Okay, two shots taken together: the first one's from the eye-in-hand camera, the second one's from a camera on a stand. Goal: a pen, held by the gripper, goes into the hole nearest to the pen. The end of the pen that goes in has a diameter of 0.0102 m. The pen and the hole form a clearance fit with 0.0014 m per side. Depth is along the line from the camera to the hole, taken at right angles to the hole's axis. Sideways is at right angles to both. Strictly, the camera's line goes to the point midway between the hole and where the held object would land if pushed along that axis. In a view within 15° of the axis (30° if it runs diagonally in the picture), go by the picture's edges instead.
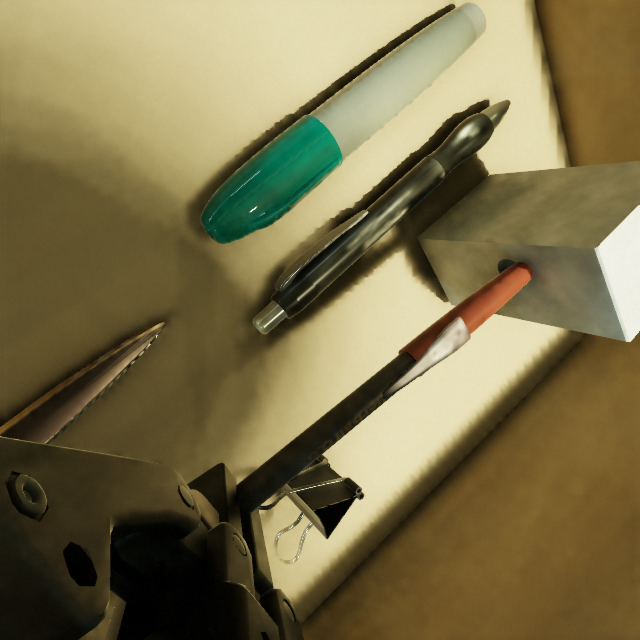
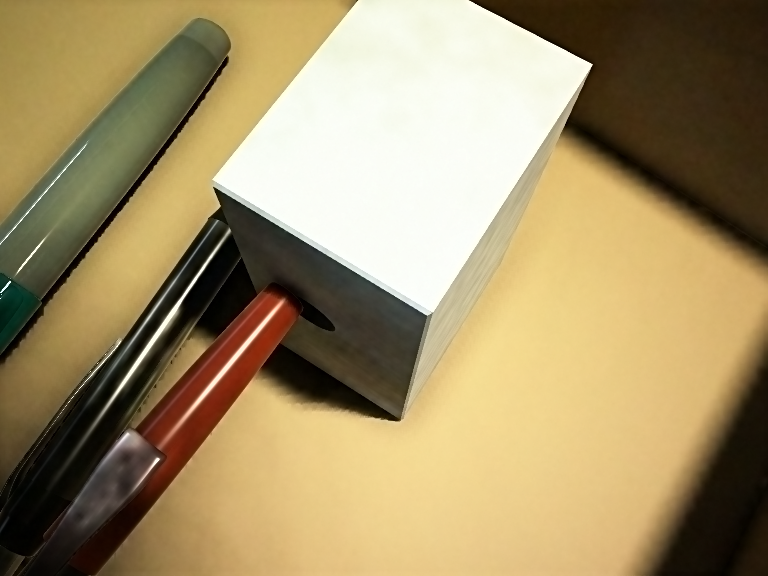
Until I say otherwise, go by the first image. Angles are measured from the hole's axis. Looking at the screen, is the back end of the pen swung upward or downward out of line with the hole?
upward
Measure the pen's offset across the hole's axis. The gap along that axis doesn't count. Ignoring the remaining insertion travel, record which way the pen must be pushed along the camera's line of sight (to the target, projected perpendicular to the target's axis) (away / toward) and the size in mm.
Away, 7 mm
